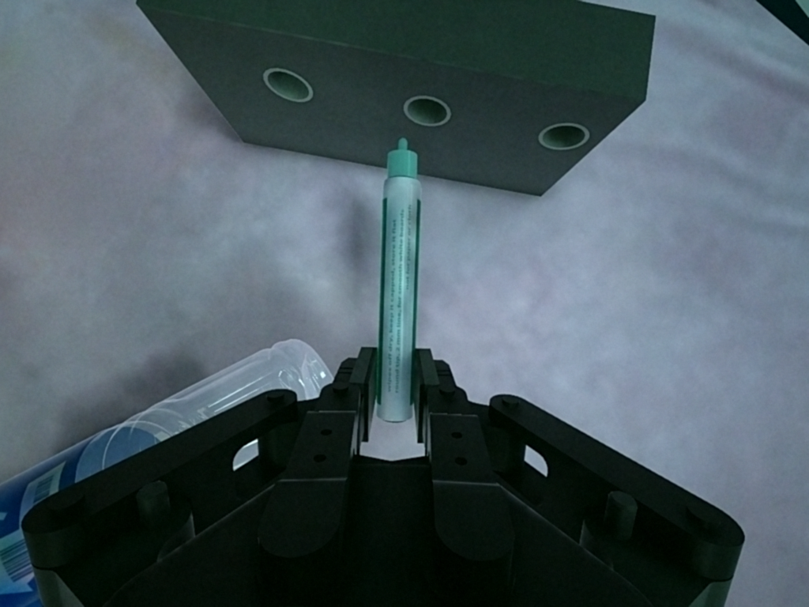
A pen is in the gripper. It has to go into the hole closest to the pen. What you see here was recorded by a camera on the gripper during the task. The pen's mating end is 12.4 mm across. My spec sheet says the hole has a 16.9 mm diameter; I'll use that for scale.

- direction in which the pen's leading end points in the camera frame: [0.03, -1.00, -0.01]
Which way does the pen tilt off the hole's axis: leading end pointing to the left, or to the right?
left
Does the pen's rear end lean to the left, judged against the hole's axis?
no
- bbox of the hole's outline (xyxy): [407, 98, 446, 123]
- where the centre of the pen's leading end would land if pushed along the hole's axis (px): (408, 108)
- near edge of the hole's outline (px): (429, 99)
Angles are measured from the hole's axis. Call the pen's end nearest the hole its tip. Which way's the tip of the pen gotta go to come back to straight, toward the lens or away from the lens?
Away
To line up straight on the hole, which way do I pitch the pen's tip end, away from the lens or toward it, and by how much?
Away from the lens, 5°
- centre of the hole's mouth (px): (427, 111)
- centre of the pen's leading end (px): (403, 138)
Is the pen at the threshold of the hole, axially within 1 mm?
no
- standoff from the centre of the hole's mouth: 13.3 mm
